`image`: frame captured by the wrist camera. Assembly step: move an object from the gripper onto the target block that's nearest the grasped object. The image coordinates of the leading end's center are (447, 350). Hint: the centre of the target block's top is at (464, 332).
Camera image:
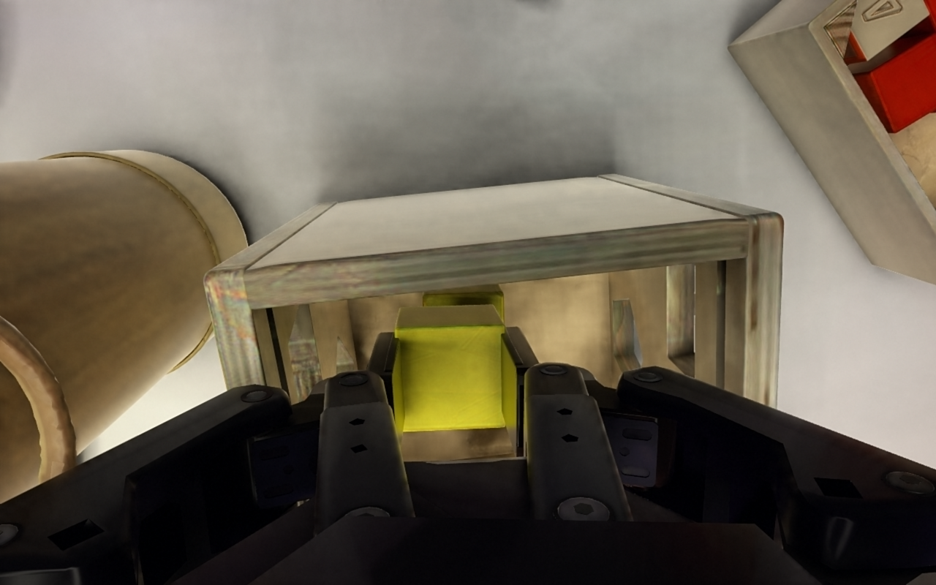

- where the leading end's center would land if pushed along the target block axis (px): (446, 323)
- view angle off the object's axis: 16 deg
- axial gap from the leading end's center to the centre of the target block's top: 2.81 cm
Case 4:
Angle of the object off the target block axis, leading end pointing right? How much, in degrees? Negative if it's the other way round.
-1
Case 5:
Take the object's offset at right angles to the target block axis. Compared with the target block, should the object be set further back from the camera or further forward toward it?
Further back
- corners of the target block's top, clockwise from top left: (422, 295), (504, 292), (505, 368), (425, 371)
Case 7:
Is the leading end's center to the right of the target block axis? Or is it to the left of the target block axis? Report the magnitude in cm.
left, 0.62 cm
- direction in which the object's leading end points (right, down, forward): [-0.07, -0.18, 0.98]
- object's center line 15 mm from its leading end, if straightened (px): (448, 368)
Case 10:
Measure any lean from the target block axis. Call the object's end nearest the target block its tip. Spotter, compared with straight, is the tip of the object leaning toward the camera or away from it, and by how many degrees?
Away from the camera, 4°
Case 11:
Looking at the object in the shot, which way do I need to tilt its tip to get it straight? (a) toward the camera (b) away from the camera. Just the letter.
a
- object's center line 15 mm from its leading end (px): (449, 364)
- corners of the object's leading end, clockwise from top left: (399, 306), (493, 303), (494, 392), (402, 396)
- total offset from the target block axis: 0.75 cm
